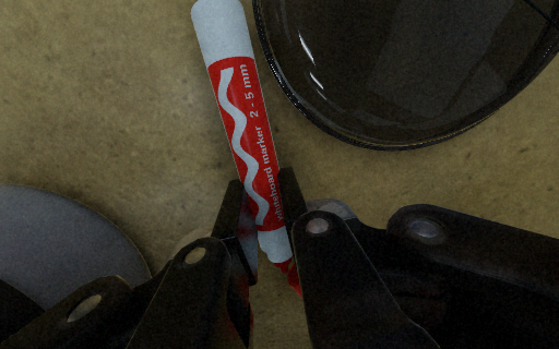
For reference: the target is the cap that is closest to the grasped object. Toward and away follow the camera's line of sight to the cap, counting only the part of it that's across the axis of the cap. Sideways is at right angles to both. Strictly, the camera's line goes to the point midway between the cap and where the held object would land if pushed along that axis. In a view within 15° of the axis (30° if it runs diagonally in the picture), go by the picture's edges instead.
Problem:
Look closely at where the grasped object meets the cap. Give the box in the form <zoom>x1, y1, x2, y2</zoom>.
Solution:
<zoom>190, 170, 350, 330</zoom>
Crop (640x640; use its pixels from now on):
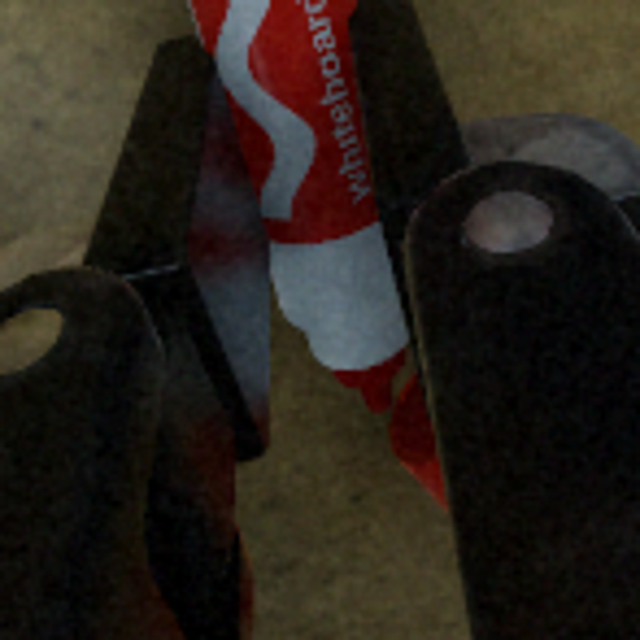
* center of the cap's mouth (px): (436, 403)
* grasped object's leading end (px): (380, 402)
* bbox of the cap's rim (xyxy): [396, 358, 478, 453]
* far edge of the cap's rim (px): (413, 382)
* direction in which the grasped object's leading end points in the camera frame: [0.22, 0.95, 0.23]
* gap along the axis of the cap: 10.2 mm
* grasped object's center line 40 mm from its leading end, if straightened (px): (149, 170)
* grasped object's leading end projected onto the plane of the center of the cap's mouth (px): (432, 454)
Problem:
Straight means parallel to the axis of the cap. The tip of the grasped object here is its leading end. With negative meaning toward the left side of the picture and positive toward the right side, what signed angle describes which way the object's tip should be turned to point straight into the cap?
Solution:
+24°
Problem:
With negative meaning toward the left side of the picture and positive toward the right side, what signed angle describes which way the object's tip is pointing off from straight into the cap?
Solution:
-24°
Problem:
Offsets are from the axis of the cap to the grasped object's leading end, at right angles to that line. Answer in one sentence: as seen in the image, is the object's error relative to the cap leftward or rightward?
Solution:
Its error is leftward.
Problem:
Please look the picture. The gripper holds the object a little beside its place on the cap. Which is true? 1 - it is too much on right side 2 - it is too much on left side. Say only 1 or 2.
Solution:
2
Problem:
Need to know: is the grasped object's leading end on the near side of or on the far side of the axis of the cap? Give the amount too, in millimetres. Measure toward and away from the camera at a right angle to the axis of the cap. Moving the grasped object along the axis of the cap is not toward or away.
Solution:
near side, 5.4 mm
